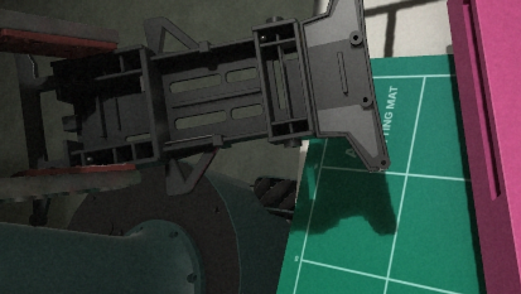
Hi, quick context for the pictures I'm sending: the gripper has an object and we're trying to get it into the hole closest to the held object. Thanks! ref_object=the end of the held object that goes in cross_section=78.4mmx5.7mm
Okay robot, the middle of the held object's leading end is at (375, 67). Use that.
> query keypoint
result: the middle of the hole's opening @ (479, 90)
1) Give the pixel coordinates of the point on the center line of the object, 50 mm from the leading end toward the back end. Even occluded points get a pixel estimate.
(250, 90)

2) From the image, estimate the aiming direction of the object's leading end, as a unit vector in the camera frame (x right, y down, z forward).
[0.98, -0.15, -0.13]

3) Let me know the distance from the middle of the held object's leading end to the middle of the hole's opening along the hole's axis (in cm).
3.7 cm

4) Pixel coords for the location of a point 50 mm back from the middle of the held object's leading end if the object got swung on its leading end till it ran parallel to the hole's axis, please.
(244, 72)

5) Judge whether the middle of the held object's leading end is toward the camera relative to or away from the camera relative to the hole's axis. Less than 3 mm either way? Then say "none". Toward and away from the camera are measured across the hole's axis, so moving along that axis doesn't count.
Away

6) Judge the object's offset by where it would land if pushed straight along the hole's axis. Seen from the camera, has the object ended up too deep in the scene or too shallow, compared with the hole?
Too deep

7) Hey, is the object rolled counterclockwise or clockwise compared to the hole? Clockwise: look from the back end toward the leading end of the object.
Clockwise

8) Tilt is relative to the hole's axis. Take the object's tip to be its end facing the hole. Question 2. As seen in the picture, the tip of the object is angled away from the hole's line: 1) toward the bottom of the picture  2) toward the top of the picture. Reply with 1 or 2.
2

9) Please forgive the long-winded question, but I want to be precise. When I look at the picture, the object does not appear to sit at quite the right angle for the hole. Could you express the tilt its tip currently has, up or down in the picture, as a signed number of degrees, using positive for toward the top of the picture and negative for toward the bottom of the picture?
+8°

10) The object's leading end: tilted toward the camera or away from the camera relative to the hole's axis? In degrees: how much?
Toward, 8°
